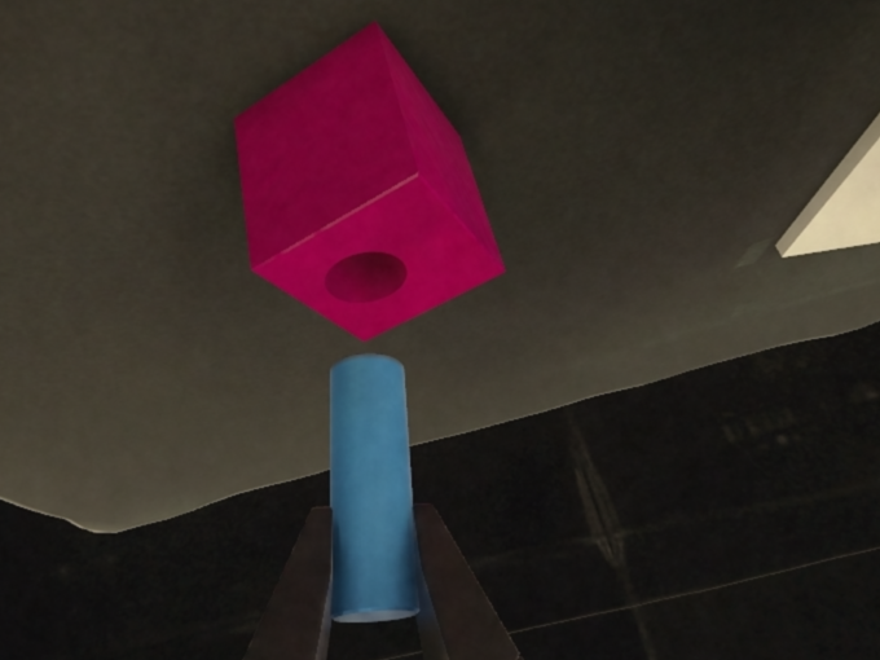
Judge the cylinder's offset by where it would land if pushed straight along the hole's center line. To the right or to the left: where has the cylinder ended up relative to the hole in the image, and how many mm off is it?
To the left, 4.0 mm
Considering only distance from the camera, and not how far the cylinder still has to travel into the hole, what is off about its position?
It is too close to the camera
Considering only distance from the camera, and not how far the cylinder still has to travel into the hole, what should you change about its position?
Move it farther from the camera
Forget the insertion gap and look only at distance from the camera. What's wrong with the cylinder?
Too close to the camera.
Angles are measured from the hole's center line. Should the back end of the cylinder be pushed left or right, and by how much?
Right, 8.1°
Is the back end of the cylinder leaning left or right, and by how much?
Left, 8.1°
